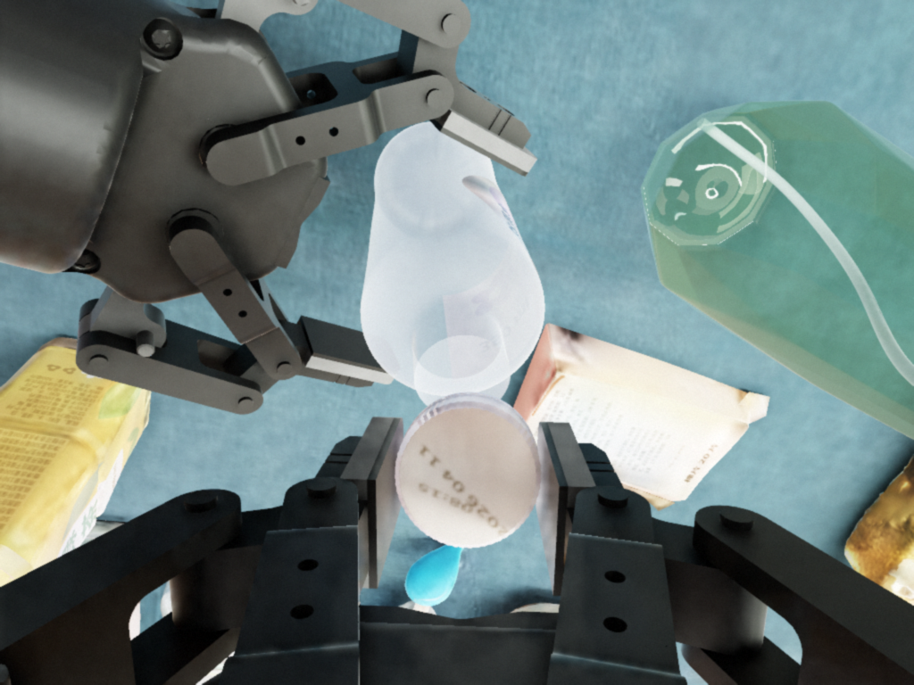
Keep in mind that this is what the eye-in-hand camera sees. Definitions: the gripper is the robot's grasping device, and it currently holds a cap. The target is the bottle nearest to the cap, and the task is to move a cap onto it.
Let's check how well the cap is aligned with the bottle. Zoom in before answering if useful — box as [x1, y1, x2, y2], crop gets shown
[260, 290, 550, 580]
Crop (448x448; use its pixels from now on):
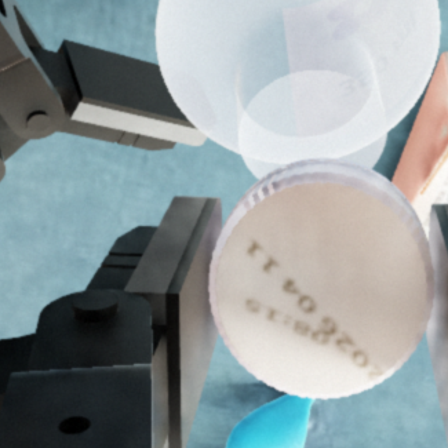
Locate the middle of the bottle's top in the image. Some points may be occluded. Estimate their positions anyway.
(313, 135)
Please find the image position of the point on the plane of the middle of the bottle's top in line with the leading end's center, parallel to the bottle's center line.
(312, 193)
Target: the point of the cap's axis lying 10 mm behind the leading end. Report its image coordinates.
(323, 274)
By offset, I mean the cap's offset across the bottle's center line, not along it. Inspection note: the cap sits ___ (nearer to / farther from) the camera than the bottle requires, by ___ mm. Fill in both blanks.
Farther from, 11.7 mm
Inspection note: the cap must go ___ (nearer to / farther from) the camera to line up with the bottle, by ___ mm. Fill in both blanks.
Nearer to, 11.7 mm
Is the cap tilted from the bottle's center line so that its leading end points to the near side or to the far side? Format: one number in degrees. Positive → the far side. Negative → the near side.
+31
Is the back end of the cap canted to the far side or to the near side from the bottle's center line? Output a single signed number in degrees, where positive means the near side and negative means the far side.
+31
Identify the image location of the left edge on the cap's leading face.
(220, 279)
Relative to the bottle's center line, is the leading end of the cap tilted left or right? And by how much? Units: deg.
2° right
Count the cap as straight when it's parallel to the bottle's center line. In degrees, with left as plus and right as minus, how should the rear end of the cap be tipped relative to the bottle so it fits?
-2°
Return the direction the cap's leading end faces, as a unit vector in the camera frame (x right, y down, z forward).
[0.03, 0.01, 1.00]
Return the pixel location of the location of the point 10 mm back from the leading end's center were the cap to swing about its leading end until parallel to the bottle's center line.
(330, 306)
